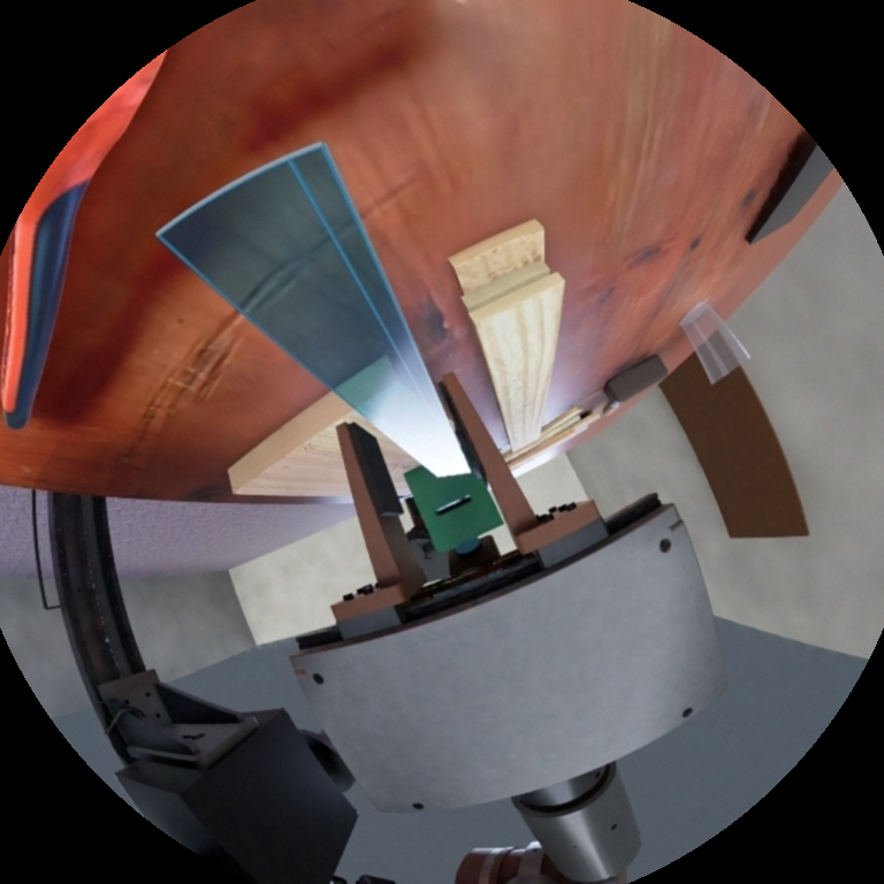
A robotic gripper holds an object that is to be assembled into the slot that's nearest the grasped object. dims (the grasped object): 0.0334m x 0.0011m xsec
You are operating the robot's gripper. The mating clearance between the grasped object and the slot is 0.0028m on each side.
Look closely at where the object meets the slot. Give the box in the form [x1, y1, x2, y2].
[370, 390, 530, 550]
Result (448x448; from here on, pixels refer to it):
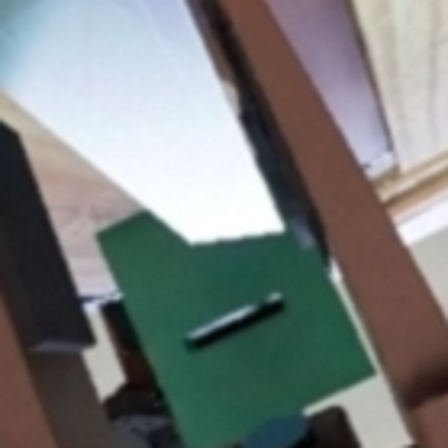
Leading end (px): (237, 234)
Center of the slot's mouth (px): (233, 323)
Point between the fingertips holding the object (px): (92, 61)
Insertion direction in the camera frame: [0.15, 0.22, 0.96]
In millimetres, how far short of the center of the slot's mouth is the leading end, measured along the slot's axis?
Can't tell exactly when looking along the axis: probably 0 to 20 mm. A look from the side would help.
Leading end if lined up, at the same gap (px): (232, 323)
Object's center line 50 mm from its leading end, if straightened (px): (218, 214)
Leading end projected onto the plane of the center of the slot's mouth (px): (237, 235)
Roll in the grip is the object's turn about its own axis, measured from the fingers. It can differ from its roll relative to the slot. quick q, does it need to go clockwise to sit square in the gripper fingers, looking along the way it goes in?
no
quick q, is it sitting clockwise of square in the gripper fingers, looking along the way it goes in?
yes
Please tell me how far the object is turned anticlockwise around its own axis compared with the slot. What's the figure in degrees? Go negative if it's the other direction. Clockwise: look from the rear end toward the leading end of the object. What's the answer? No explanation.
-17.6
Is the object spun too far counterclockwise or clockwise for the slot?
Clockwise
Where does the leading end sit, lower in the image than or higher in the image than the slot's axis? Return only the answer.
Higher
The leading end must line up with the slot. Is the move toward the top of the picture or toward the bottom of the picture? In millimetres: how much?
Down, 32.0 mm
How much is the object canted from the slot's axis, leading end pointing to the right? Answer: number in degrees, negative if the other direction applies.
-0.6
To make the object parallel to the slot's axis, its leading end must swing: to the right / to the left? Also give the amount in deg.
Right, 0.6°
